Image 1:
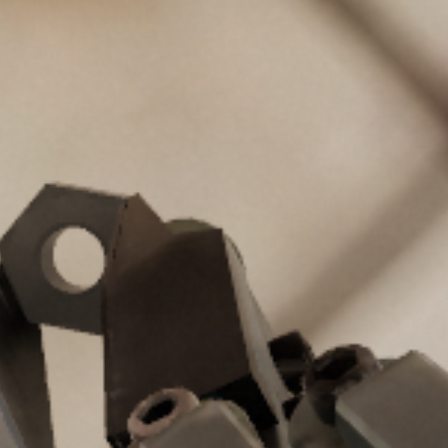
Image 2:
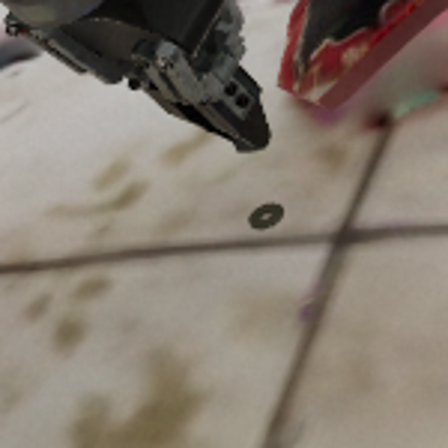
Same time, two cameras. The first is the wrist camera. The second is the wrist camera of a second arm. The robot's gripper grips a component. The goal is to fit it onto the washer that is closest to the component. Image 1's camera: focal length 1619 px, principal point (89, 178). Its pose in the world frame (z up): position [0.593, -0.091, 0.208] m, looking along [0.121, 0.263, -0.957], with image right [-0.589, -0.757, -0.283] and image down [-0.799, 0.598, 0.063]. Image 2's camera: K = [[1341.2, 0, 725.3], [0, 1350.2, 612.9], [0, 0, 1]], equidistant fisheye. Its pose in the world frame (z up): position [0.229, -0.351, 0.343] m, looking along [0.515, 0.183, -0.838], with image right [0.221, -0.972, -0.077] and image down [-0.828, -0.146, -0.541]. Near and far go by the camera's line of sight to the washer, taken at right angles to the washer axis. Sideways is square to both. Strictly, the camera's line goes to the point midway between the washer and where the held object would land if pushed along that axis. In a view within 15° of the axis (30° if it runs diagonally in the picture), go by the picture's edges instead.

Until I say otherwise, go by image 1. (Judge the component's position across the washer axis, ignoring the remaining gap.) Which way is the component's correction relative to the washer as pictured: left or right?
Right

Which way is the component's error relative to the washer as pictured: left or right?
Left

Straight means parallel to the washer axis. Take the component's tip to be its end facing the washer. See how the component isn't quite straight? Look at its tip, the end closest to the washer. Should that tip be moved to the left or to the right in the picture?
Right

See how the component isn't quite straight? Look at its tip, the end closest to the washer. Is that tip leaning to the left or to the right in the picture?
Left

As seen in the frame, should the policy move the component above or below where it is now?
Below
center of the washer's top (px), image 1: (183, 279)
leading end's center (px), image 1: (84, 254)
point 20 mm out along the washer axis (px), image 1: (145, 300)
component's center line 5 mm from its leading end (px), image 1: (76, 258)
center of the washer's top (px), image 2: (265, 214)
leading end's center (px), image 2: (251, 142)
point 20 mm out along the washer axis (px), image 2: (251, 178)
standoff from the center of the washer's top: 34.0 mm
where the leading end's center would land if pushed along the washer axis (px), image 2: (275, 202)
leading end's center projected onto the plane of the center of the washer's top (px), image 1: (158, 226)
